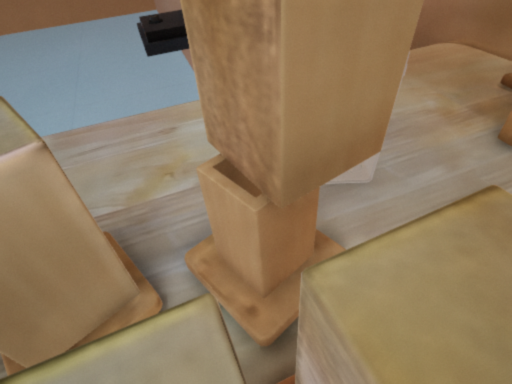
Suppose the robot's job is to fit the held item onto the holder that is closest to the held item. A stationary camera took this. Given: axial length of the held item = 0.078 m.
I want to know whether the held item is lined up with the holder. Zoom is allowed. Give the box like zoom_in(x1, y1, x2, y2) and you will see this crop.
zoom_in(190, 10, 500, 320)
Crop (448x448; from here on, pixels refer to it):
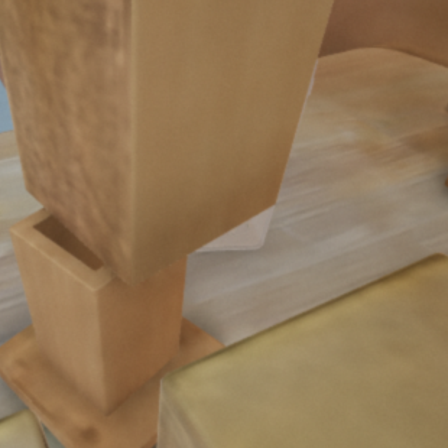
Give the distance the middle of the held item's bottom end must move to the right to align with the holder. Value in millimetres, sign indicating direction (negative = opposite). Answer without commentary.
-11.2
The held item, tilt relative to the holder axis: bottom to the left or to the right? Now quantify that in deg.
1° left
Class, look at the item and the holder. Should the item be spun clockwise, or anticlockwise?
anticlockwise
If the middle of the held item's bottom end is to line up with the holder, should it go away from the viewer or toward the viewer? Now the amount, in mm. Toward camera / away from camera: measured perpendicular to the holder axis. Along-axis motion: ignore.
5.6 mm toward
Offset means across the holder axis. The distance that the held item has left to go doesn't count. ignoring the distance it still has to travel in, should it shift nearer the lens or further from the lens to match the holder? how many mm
nearer the lens, 5.6 mm
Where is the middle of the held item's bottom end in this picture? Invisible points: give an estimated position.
(145, 196)
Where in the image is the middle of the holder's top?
(98, 223)
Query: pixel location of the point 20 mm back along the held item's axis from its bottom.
(147, 117)
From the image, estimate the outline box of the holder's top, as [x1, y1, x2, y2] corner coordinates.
[5, 172, 194, 293]
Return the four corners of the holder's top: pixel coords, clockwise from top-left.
(5, 227), (101, 172), (194, 219), (93, 293)
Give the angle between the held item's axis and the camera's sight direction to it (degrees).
54
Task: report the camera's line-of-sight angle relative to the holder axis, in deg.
52
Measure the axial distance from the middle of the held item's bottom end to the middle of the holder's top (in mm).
3.2
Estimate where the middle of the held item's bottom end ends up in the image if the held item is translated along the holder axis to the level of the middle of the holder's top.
(145, 207)
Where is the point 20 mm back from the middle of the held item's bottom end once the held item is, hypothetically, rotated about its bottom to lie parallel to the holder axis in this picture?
(145, 116)
